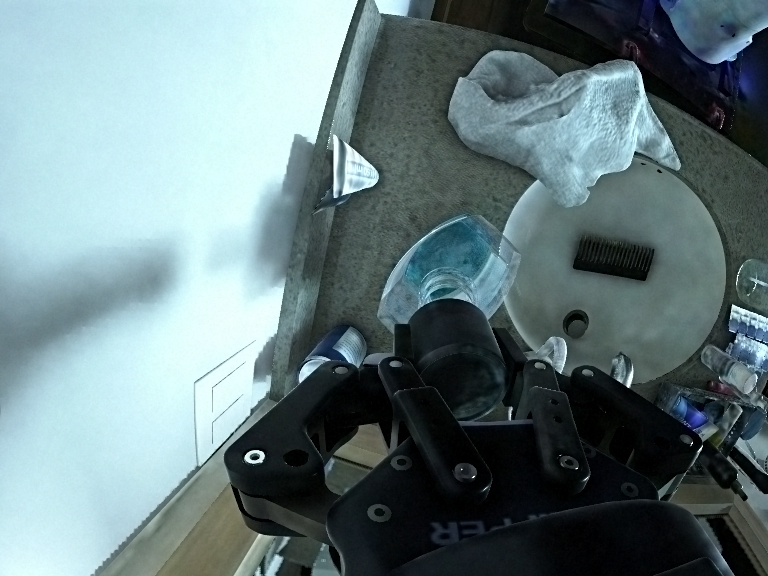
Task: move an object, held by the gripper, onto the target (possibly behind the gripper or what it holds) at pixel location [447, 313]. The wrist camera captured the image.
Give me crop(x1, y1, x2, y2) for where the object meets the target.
crop(330, 240, 520, 430)
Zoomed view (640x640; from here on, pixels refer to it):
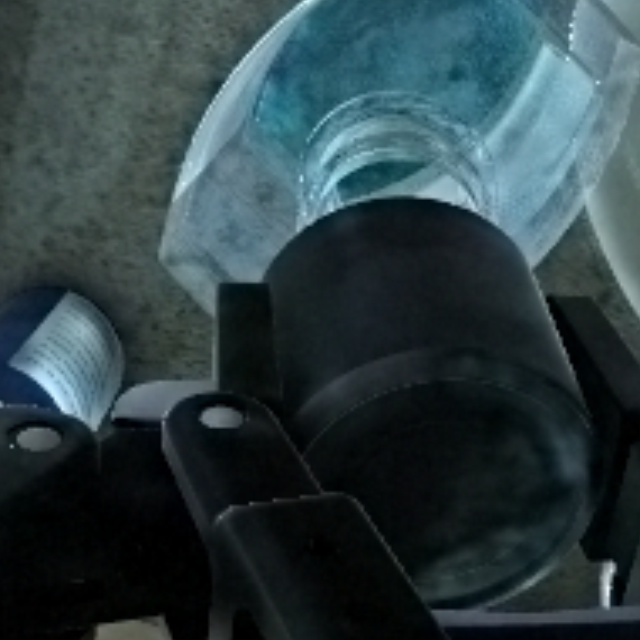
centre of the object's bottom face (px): (396, 323)
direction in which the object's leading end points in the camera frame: [0.03, -0.38, 0.92]
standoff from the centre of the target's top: 39.0 mm
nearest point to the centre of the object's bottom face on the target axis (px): (396, 322)
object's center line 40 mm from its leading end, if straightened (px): (394, 442)
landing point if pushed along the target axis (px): (397, 247)

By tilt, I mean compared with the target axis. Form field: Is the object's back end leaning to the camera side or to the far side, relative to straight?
The back end leans 10° to the far side.

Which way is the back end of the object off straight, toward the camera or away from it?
Away from the camera, by 10°.

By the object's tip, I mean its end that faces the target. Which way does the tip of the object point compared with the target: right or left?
Left

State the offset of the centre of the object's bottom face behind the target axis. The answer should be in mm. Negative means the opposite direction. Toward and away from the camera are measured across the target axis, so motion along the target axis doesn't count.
0.2
